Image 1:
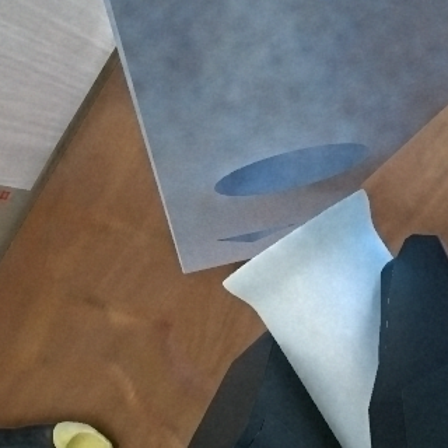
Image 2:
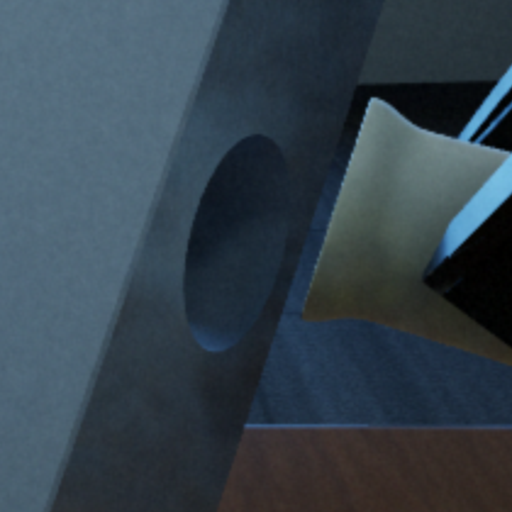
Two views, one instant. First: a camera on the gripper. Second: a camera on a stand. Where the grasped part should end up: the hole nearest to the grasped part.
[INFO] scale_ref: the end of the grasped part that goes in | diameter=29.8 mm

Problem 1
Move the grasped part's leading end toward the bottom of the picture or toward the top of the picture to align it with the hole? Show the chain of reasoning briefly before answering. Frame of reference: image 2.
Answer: Leading end at (335, 209), hole at (241, 244)
Gap along the axis ≈ 13.0 mm
Pushed straight in, it lands at (244, 192)
Its miss has a component of 51.9 px toward the top of the picture
Scale that way ≈ 7.19 px/mm
Offset = 51.9 / 7.19 = 7.2 mm
Answer: Down
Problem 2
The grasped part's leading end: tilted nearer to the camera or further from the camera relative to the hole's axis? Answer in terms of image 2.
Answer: Nearer
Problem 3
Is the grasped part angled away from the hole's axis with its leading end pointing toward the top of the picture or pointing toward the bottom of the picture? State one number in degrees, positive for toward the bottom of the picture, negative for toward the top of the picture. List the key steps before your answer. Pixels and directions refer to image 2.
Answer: Leading end at (335, 209)
10 mm back along its center line: (414, 231)
If it were straight, that would be at (413, 224)
The difference has a component of 6.6 px toward the bottom of the picture
At about 8.04 px/mm, that's 6.6 / 8.04 = 0.8 mm
Its tail end leans asin(0.8 / 10) = 5° that way, so its leading end points toward the top of the picture
Answer: -5
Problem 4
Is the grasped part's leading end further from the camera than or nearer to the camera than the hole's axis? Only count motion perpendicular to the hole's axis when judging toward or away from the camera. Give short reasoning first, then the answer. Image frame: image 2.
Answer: Image 2: leading end at (335, 209), hole at (241, 244)
Image 1: leading end at (293, 235), hole at (293, 172)
Let g be the gap along the axis, d the offset away from image 2's camera, and s the offset downward in image 2
s ≈ -7.2 mm
In image 2 it looks 10.6 mm out along the axis: 0.91 g + 0.42 d + 0.01 s = 10.6
In image 1 it looks -2.7 mm across the axis (right is positive): 1.0 d + 0.03 s = -2.7
Solving: g = 12.9 mm, d = -2.5 mm
Answer: Nearer
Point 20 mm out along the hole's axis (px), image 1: (318, 272)
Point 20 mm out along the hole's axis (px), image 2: (382, 276)
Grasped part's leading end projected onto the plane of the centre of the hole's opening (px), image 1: (276, 167)
